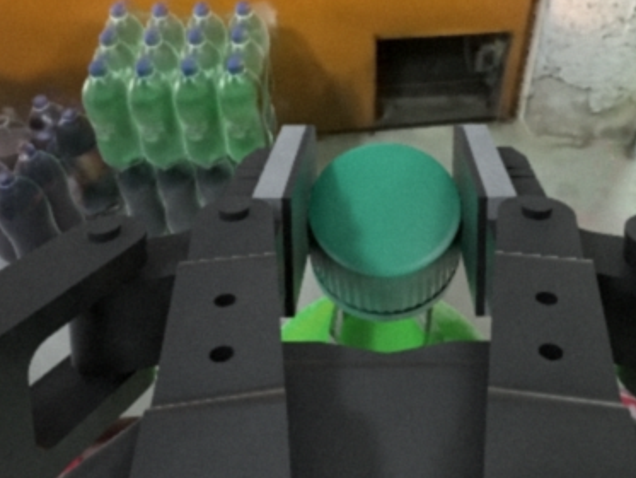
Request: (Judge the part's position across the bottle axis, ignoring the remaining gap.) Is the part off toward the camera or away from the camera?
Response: toward the camera
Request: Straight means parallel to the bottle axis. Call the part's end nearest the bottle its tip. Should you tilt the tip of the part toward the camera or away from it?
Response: toward
